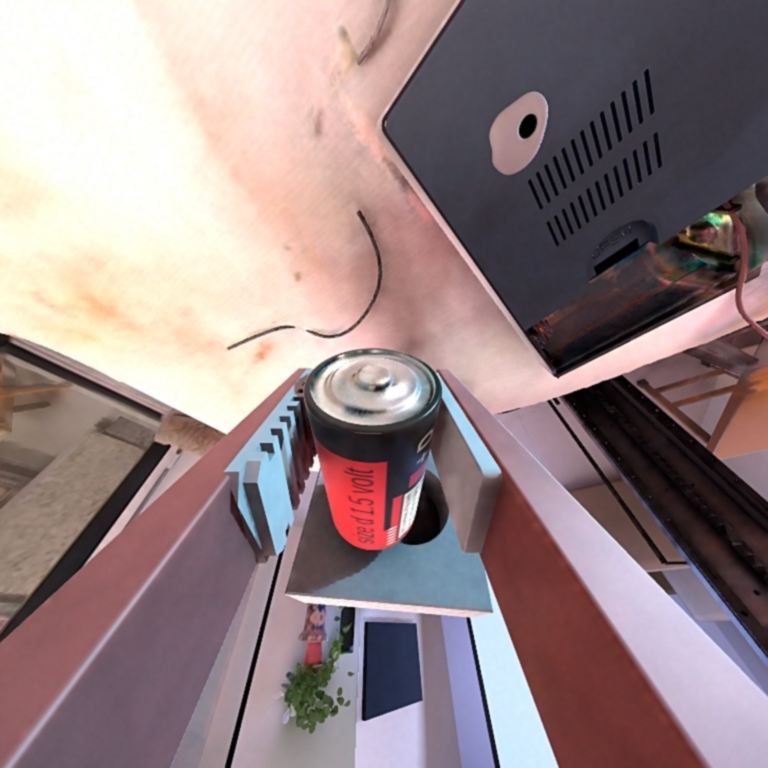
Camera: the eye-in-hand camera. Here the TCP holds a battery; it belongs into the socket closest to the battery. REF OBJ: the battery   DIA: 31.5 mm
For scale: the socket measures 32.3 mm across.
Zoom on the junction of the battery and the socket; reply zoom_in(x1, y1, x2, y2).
zoom_in(240, 360, 540, 660)
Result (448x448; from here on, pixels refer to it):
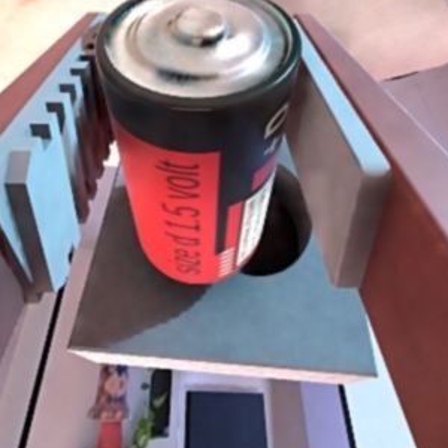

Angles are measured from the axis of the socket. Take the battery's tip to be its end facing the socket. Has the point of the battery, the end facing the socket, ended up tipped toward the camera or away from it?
Toward the camera

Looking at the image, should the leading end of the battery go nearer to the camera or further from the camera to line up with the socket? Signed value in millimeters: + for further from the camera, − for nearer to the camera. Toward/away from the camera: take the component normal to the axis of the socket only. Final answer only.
6.2

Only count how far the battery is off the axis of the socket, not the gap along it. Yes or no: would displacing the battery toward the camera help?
No
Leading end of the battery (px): (200, 212)
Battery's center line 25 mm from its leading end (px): (200, 153)
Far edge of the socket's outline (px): (255, 155)
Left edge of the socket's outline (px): (197, 201)
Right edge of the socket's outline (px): (312, 215)
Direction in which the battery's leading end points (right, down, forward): [-0.02, 0.80, 0.60]
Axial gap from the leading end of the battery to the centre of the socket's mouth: 9.5 mm
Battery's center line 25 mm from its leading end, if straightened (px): (197, 165)
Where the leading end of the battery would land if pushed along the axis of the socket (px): (201, 225)
